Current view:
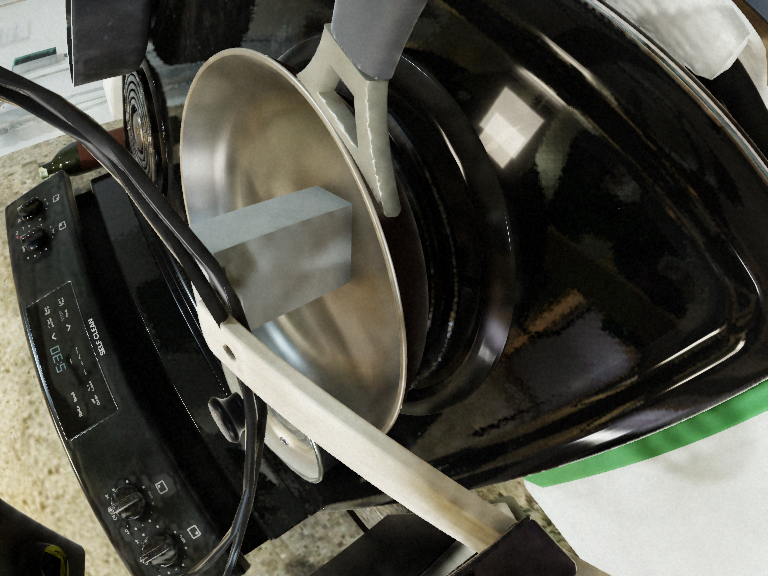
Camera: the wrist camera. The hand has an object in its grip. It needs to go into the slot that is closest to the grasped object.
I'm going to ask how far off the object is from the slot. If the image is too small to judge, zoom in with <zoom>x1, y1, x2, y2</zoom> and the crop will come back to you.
<zoom>70, 190, 400, 520</zoom>
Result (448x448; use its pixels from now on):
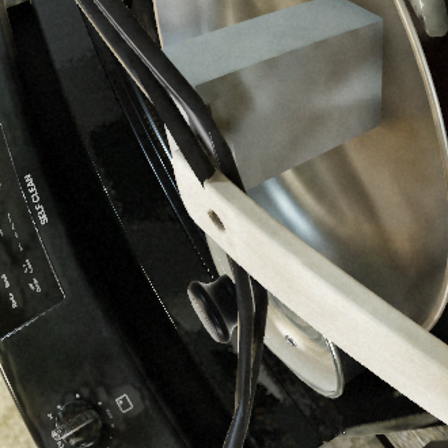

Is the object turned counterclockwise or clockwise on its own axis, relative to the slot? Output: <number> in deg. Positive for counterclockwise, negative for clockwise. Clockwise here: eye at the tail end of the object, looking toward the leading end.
1

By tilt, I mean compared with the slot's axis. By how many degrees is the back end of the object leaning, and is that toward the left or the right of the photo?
6°, toward the right.

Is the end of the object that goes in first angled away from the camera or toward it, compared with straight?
toward

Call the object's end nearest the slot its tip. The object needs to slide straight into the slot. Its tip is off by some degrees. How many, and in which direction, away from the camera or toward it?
7 degrees, toward the camera.

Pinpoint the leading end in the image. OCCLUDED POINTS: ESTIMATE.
(182, 175)

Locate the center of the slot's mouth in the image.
(220, 142)

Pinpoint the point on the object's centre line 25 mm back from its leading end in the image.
(233, 222)

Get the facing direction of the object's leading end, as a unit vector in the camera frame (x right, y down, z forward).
[-0.79, -0.45, 0.41]

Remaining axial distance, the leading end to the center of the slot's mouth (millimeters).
1.2 mm

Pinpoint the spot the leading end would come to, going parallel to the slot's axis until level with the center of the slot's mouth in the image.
(181, 173)

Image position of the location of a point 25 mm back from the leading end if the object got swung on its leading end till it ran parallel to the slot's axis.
(221, 224)

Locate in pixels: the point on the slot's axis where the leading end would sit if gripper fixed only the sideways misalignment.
(222, 144)
